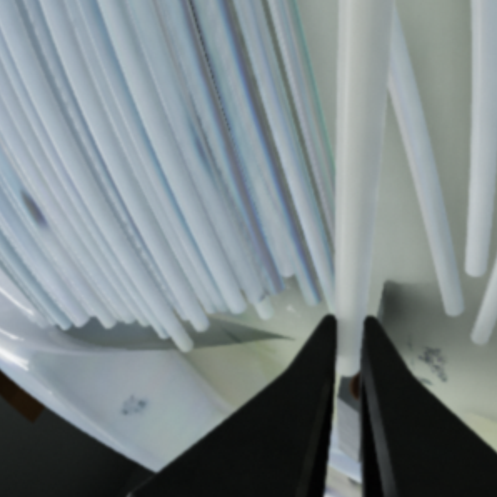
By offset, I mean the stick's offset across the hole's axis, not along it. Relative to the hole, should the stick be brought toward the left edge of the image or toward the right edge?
It should be brought toward the right edge.

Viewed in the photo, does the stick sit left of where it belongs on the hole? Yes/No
Yes

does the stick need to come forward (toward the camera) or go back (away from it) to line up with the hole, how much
back, 5.9 mm
